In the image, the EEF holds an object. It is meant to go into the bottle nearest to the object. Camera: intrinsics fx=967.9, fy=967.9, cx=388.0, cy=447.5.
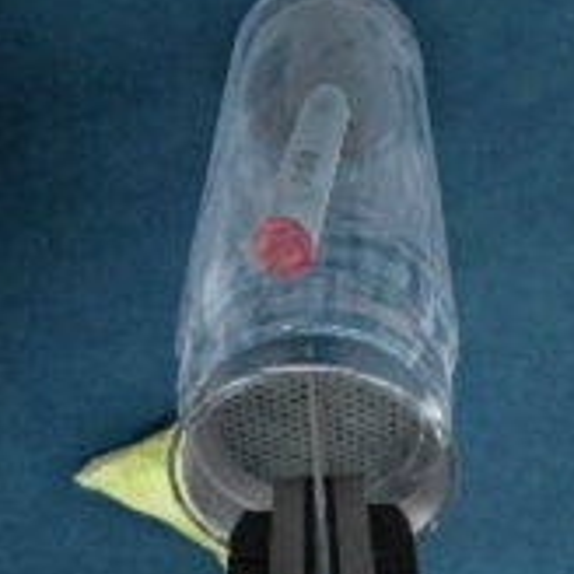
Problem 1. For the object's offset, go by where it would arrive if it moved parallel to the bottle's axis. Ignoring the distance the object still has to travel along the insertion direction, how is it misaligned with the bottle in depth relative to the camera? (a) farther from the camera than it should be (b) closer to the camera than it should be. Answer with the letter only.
b
